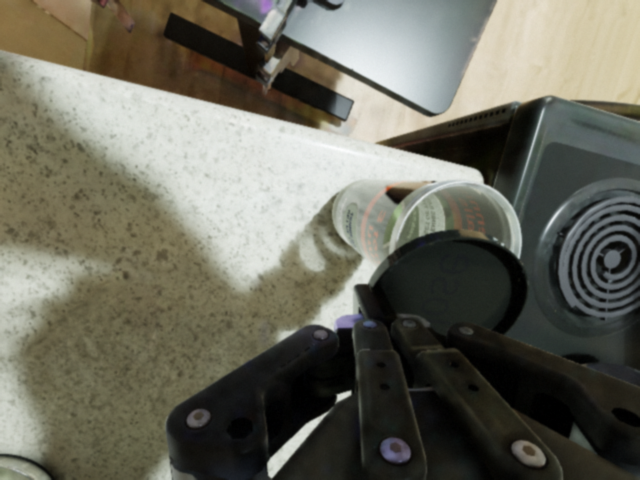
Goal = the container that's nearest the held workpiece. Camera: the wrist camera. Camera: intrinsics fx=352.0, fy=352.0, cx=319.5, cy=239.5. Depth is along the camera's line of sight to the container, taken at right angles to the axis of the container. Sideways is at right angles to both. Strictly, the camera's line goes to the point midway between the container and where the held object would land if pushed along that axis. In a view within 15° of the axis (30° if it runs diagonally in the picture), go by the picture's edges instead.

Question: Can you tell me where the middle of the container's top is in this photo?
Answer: (459, 250)

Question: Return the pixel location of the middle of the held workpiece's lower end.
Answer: (440, 297)

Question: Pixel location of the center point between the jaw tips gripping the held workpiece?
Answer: (365, 301)

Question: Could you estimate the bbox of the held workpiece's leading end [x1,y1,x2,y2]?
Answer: [363, 228, 519, 352]

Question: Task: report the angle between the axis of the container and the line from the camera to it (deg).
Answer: 32.1°

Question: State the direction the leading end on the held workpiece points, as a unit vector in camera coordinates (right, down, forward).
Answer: [-0.04, -0.50, 0.87]

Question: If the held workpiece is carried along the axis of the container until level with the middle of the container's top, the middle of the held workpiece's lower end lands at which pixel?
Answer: (422, 284)

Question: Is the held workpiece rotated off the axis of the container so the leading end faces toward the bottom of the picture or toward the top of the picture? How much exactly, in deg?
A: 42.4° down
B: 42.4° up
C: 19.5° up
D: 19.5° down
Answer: C

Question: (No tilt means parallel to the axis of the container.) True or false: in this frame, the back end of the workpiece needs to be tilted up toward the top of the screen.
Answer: True

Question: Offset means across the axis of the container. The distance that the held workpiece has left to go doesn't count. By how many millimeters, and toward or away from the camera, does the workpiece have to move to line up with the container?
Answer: 9 mm away from the camera.

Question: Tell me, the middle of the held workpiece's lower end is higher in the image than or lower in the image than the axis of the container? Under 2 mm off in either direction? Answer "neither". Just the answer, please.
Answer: lower
